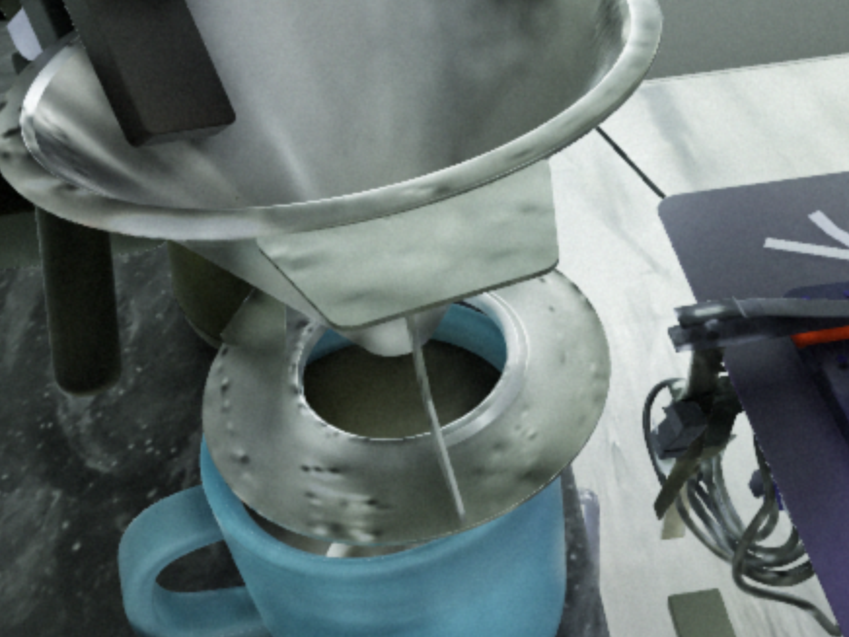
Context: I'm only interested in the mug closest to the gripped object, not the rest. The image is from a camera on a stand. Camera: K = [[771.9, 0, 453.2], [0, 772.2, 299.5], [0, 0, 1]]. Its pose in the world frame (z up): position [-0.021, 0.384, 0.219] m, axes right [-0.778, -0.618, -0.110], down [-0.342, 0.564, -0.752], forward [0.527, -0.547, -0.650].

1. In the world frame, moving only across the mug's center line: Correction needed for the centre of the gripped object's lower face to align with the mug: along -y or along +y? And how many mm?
+y, 14.2 mm
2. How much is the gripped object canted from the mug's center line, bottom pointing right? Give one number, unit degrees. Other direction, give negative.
1
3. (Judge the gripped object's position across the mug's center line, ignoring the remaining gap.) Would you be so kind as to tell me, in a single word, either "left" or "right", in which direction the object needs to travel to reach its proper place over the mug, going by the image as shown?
left
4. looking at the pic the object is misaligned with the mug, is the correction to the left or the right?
to the left
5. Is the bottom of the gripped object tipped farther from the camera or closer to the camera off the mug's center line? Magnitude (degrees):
Farther, 1°
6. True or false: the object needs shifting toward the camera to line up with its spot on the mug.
True
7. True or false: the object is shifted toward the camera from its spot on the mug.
False
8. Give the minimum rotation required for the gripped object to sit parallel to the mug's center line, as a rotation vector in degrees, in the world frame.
[1, 0, 0]
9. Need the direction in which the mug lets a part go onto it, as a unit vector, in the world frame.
[0.00, 0.00, -1.00]
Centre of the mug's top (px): [374, 410]
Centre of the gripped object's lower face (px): [404, 363]
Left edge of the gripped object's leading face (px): [203, 415]
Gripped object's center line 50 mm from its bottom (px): [364, 191]
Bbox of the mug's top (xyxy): [198, 295, 549, 572]
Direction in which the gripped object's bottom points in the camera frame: [0.12, 0.74, 0.67]
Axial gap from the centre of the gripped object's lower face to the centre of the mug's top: 1.9 mm
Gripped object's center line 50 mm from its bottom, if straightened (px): [366, 187]
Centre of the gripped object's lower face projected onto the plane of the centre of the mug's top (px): [406, 368]
